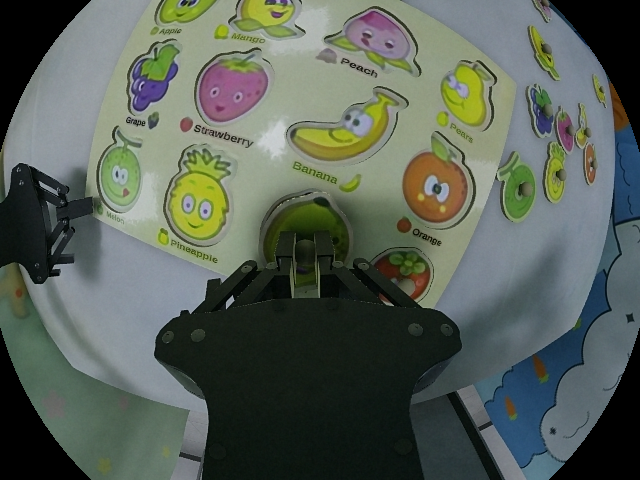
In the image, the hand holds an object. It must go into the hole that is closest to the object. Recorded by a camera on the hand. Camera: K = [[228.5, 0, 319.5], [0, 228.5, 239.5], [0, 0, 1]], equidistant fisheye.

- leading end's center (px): (305,244)
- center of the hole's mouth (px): (301,236)
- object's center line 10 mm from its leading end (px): (305,251)
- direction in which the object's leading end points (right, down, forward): [-0.06, -0.33, 0.94]
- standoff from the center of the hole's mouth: 16.3 mm
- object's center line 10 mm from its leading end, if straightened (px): (305,251)
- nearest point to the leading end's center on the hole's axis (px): (300,245)
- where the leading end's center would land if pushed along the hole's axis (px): (306,235)

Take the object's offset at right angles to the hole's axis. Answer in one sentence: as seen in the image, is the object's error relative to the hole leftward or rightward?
Its error is rightward.

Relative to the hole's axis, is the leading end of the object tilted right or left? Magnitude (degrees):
0°
